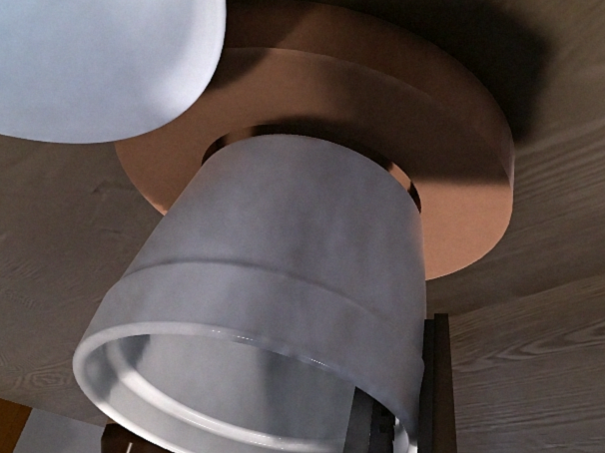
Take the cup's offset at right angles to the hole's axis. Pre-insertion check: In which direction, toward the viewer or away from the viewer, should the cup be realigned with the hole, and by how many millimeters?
Away from the viewer, 18.5 mm
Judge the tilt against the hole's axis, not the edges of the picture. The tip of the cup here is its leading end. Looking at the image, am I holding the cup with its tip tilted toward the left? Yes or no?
No
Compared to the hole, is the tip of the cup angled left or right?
Right.
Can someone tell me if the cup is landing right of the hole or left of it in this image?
It's landing right of it.
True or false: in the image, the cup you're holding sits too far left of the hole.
False
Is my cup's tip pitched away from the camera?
Yes.
